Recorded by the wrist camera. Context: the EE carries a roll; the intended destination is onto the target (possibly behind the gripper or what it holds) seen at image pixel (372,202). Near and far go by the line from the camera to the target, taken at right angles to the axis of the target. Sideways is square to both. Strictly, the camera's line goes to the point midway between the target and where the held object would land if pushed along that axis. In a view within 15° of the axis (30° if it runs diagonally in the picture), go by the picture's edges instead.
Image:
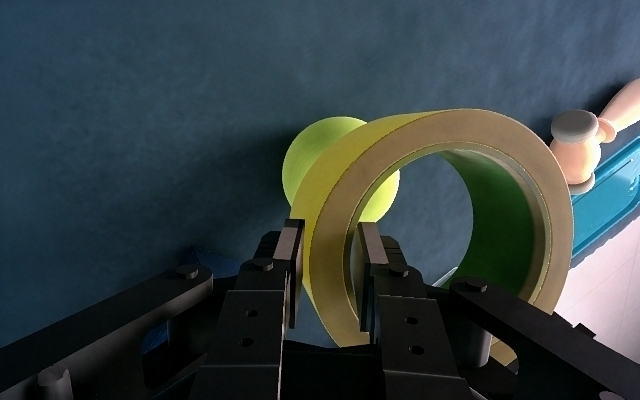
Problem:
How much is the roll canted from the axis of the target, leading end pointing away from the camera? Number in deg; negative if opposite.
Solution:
+26.3
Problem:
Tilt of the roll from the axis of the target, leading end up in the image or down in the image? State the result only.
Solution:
Down
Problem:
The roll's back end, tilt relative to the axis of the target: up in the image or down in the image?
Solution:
Up
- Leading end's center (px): (399, 225)
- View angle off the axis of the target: 46.7°
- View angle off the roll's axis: 25.5°
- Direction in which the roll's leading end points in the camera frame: [-0.21, -0.15, 0.97]
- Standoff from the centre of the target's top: 22.5 mm
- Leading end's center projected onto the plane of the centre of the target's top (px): (372, 202)
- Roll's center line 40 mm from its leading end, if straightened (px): (460, 277)
